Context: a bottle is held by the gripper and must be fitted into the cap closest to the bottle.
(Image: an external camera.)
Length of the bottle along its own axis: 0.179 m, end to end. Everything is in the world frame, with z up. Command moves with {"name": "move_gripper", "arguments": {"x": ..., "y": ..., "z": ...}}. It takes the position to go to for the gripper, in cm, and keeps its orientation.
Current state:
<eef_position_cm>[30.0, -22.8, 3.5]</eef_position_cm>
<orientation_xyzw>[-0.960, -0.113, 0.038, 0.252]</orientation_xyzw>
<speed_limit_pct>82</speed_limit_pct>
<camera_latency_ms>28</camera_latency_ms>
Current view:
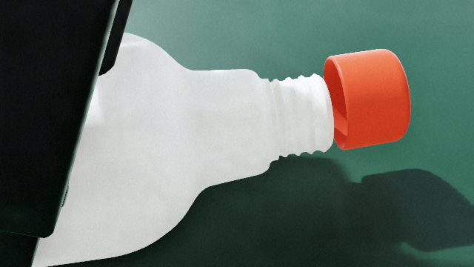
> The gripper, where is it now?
[30.0, -22.8, 3.5]
